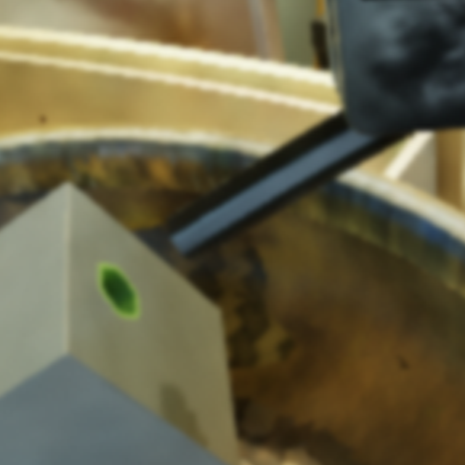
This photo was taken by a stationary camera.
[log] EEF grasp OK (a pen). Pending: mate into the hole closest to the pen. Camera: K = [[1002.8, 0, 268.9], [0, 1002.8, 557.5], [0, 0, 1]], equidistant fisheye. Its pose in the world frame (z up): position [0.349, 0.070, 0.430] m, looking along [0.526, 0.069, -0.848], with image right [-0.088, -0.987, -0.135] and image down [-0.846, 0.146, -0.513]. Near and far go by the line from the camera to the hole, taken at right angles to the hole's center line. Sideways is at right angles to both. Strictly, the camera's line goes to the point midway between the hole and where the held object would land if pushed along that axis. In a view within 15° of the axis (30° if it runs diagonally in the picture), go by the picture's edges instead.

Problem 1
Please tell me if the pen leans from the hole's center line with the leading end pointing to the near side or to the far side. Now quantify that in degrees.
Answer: near side, 1°
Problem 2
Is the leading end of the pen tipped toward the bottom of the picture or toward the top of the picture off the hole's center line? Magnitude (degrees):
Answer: down, 1°
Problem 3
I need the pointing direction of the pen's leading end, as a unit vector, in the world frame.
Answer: [-0.02, 0.89, -0.45]
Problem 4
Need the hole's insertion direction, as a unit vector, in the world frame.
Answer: [0.00, 0.90, -0.44]
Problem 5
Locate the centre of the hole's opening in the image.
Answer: (119, 291)
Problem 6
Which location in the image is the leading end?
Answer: (182, 239)
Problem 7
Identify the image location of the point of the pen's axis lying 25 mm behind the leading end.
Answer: (320, 154)
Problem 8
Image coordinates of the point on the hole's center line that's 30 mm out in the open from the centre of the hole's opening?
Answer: (277, 196)
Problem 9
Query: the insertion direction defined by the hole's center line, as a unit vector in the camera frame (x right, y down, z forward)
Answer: [-0.82, 0.36, 0.44]
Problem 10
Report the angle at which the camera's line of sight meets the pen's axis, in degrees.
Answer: 69°
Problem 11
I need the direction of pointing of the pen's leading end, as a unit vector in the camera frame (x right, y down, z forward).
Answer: [-0.82, 0.38, 0.43]
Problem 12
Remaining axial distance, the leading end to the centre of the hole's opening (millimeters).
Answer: 13.7 mm
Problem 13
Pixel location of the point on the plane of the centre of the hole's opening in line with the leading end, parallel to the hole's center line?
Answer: (114, 282)
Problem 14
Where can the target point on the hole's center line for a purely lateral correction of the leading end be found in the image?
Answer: (187, 248)
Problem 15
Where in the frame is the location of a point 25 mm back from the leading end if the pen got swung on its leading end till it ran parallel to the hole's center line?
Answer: (321, 158)
